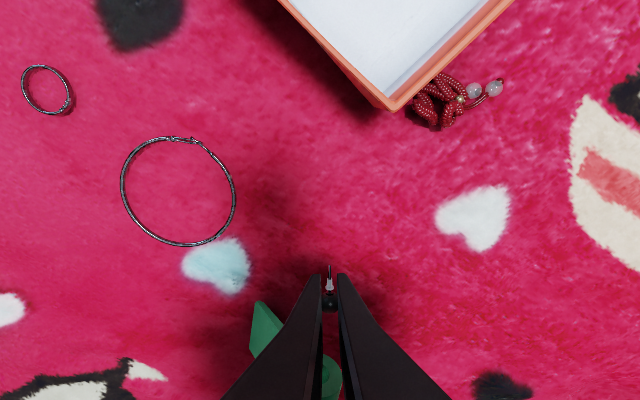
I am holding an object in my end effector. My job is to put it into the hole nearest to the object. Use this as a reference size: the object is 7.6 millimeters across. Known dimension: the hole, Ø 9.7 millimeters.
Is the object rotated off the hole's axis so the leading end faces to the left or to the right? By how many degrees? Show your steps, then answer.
Leading end at (329, 311)
10 mm back along its center line: (329, 286)
If it were straight, that would be at (335, 288)
The difference has a component of 5.8 px to the left
At about 2.93 px/mm, that's 5.8 / 2.93 = 2.0 mm
Its rear end leans asin(2.0 / 10) = 12° that way, so its leading end points to the right
So: right, 12°
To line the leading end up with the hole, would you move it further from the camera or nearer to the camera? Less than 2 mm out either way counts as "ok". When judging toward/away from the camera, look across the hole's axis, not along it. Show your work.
Leading end at (329, 311), hole at (317, 372)
Gap along the axis ≈ 28.1 mm
Pushed straight in, it lands at (315, 372)
Its miss has a component of 0.4 px further from the camera
Scale that way ≈ 2.21 px/mm
Offset = 0.4 / 2.21 = 0.2 mm
So: ok
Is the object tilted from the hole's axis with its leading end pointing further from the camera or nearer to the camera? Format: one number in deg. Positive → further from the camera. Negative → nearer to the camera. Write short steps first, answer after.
Leading end at (329, 311)
10 mm back along its center line: (329, 286)
If it were straight, that would be at (335, 288)
The difference has a component of 0.5 px further from the camera
At about 1.66 px/mm, that's 0.5 / 1.66 = 0.3 mm
Its rear end leans asin(0.3 / 10) = 2° that way, so its leading end points nearer to the camera
So: -2
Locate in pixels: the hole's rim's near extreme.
(314, 383)
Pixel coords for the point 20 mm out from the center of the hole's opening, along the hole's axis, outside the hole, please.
(326, 331)
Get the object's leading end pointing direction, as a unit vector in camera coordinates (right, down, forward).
[0.01, 0.97, 0.25]
